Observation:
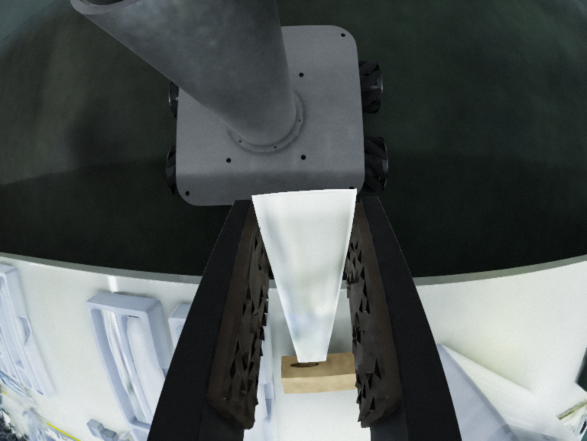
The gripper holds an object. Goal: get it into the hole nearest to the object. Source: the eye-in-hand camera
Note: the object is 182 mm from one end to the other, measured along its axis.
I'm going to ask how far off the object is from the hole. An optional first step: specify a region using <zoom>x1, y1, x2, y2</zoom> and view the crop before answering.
<zoom>230, 260, 360, 390</zoom>
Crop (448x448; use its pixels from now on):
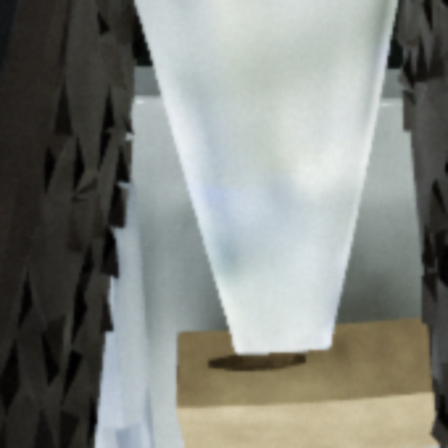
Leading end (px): (282, 350)
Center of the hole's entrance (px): (257, 361)
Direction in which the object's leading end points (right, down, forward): [0.07, 0.63, 0.77]
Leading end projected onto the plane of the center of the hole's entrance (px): (283, 362)
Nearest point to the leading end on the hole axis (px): (256, 349)
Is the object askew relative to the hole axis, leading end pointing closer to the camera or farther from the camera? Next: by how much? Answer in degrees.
18° farther
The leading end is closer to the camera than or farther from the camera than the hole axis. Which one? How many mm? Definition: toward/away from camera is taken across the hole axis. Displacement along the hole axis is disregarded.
0.4 mm closer
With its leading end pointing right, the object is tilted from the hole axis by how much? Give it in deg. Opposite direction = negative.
+1
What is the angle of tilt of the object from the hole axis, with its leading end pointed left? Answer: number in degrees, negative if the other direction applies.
-1
